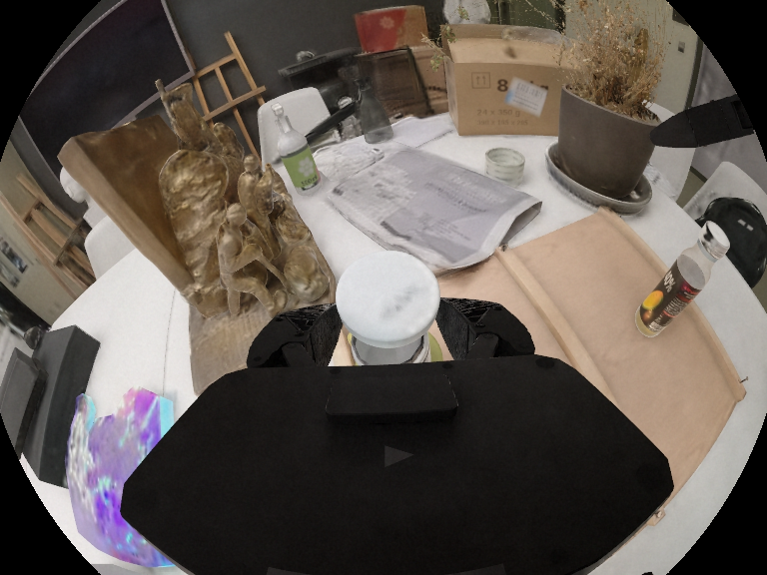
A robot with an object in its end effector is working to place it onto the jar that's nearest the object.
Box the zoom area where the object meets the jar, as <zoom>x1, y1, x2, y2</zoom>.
<zoom>310, 230, 470, 390</zoom>
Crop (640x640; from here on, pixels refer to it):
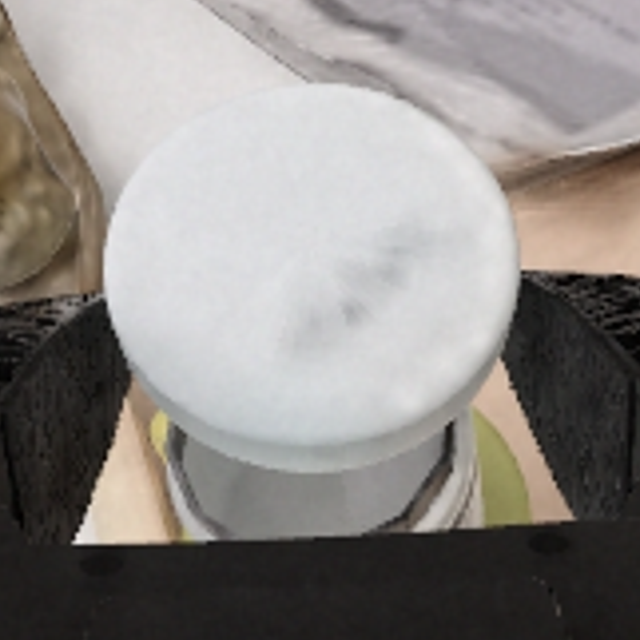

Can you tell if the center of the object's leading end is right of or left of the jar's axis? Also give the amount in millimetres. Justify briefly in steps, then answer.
Bottom at (312, 281), jar at (307, 418)
Gap along the axis ≈ 39.3 mm
Pushed straight on, it lands at (351, 400)
Its miss has a component of 47.5 px right
Scale that way ≈ 5.63 px/mm
Offset = 47.5 / 5.63 = 8.4 mm
Answer: 8.4 mm right

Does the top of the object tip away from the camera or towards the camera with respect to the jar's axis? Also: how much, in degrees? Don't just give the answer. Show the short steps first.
Bottom at (312, 281)
10 mm back along its center line: (311, 247)
If it were straight, that would be at (300, 242)
The difference has a component of 7.4 px towards the camera
At about 5.73 px/mm, that's 7.4 / 5.73 = 1.3 mm
Its top leans asin(1.3 / 10) = 7° that way, so its bottom points away from the camera
Answer: 7 degrees towards

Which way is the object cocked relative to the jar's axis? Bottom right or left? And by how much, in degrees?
7 degrees left

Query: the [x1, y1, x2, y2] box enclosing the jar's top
[165, 294, 454, 557]

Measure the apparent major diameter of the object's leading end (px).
399

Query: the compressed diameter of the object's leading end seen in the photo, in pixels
351

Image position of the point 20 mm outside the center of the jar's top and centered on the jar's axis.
(285, 365)

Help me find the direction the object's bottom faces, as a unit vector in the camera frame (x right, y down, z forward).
[0.04, 0.51, 0.86]

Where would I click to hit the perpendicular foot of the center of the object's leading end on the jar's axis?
(259, 302)
